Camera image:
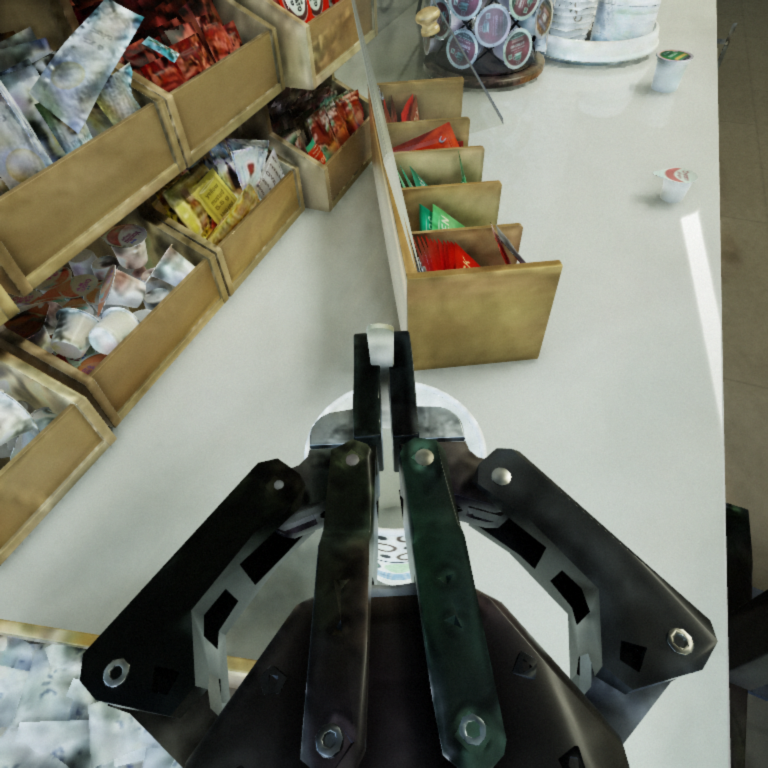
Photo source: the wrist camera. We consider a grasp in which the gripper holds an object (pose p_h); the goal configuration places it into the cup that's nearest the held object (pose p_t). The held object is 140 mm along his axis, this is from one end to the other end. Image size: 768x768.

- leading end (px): (385, 427)
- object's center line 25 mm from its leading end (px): (385, 417)
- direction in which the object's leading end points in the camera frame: [0.01, 0.24, 0.97]
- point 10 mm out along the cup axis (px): (394, 435)
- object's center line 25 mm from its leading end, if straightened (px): (383, 394)
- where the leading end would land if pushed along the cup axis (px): (386, 430)
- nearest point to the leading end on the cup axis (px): (394, 444)
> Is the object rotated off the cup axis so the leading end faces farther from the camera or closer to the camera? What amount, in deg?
27 degrees farther
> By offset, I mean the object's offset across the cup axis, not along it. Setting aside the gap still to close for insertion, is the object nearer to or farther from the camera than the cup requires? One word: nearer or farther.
farther
